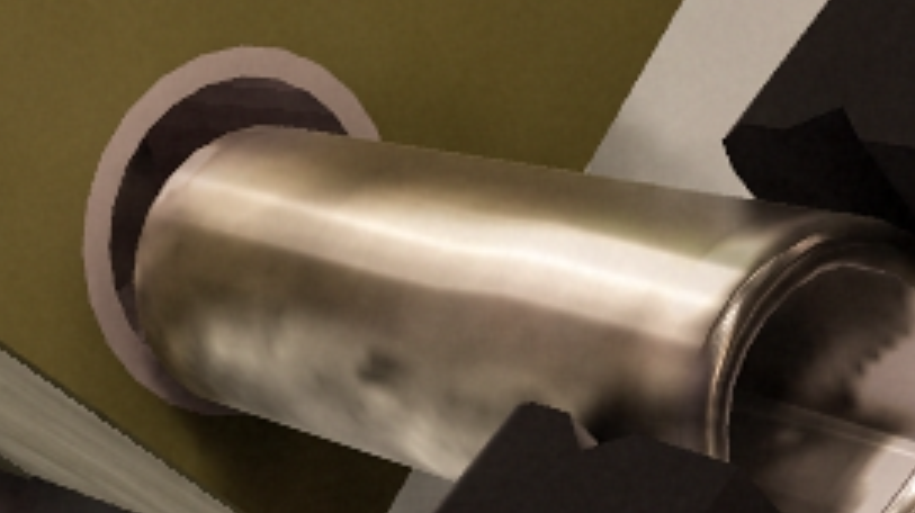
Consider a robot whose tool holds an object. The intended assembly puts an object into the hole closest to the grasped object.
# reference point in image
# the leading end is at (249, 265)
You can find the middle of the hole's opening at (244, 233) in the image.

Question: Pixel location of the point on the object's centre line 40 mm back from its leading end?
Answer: (695, 374)

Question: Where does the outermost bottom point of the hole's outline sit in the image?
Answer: (216, 387)

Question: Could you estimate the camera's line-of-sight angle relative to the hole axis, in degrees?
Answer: 33°

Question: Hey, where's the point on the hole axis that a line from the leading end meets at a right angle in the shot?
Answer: (260, 236)

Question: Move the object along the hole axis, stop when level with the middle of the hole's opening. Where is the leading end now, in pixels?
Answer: (234, 262)

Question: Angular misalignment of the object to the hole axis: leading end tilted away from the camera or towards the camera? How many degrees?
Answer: towards, 1°

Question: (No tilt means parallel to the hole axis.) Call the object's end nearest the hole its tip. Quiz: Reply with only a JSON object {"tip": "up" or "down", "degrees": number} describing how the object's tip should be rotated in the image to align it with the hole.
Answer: {"tip": "down", "degrees": 2}

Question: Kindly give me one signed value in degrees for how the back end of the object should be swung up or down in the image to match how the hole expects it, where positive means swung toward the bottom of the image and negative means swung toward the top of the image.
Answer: -2°

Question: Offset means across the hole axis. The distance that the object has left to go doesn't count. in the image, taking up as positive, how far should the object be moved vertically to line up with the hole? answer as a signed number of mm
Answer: +1.9 mm
